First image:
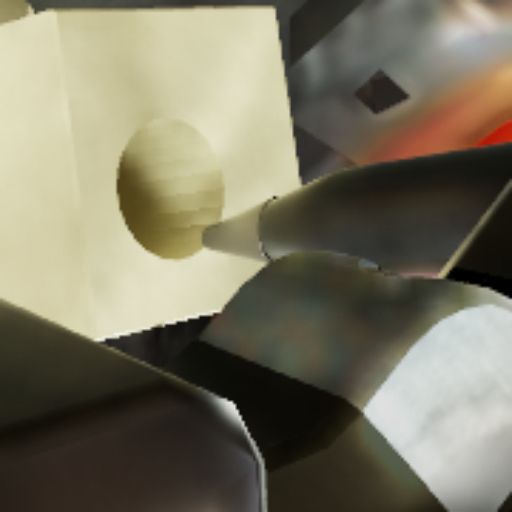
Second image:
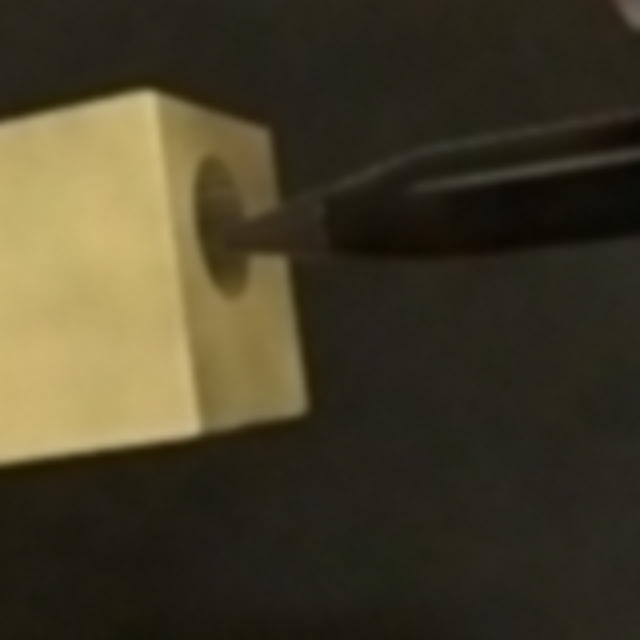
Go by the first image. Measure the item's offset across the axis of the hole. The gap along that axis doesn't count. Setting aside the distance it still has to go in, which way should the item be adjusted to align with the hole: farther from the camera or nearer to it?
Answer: Nearer
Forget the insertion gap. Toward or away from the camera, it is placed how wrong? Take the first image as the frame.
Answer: Too far away from the camera
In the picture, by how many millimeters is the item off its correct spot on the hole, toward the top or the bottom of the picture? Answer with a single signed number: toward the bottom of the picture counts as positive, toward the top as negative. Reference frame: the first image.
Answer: +5.3 mm
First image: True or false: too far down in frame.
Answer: True
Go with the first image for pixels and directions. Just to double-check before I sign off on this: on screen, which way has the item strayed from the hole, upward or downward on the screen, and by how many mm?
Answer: Downward, 5.3 mm
